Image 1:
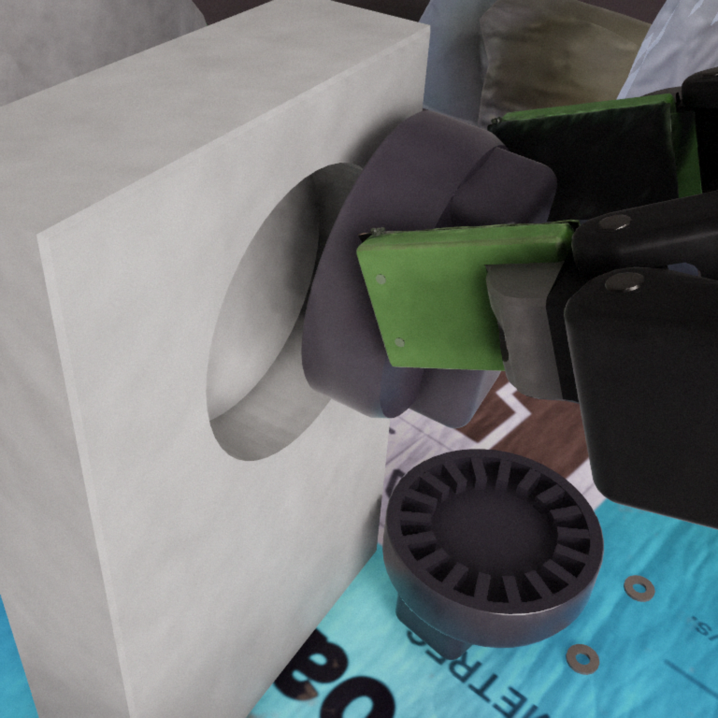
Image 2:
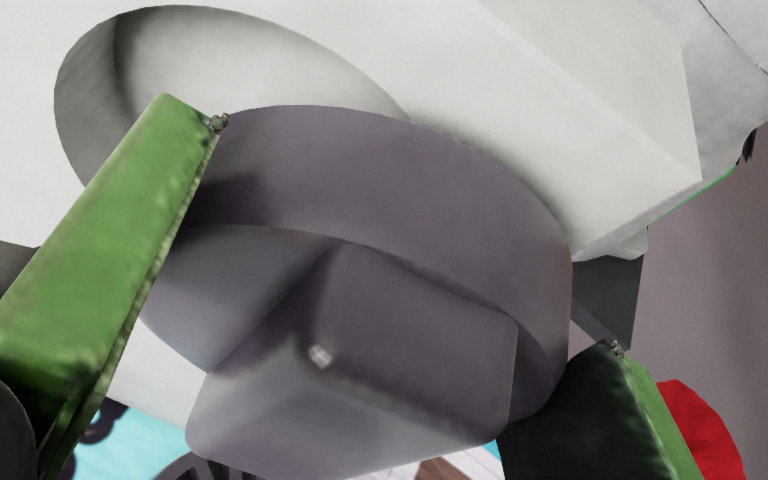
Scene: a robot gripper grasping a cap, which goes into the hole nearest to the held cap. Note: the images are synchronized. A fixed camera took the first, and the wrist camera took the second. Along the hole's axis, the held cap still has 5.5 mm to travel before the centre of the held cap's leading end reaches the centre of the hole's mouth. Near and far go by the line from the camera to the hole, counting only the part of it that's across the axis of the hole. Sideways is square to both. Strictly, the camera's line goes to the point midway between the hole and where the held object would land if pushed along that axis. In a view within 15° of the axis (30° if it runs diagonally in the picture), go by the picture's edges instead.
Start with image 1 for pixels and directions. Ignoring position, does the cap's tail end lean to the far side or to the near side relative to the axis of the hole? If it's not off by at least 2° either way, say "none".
far side
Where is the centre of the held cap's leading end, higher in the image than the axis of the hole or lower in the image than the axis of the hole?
higher
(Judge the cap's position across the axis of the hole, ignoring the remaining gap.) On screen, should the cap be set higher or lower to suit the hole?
lower
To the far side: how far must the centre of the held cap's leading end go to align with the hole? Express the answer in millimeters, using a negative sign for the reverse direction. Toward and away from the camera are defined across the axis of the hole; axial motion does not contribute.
-9.8
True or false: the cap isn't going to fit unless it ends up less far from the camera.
True
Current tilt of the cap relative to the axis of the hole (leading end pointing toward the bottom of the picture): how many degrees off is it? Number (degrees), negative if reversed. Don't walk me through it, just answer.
-2
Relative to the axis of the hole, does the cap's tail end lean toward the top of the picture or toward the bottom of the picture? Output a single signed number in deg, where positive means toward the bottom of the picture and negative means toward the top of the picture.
2
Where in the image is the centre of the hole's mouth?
(306, 316)
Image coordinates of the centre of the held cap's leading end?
(378, 256)
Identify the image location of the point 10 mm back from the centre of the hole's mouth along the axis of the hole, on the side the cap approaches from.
(348, 334)
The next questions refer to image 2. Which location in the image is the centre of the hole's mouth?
(250, 193)
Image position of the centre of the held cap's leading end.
(361, 256)
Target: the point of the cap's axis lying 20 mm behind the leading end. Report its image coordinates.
(325, 378)
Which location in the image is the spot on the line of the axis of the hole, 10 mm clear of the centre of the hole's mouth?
(226, 240)
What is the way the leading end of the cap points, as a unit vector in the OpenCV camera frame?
[0.22, -0.81, 0.55]
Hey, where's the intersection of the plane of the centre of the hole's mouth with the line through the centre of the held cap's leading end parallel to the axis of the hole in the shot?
(369, 229)
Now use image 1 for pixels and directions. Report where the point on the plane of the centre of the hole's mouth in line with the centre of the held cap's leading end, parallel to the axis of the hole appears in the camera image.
(356, 247)
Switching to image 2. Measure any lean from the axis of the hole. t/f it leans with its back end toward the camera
false
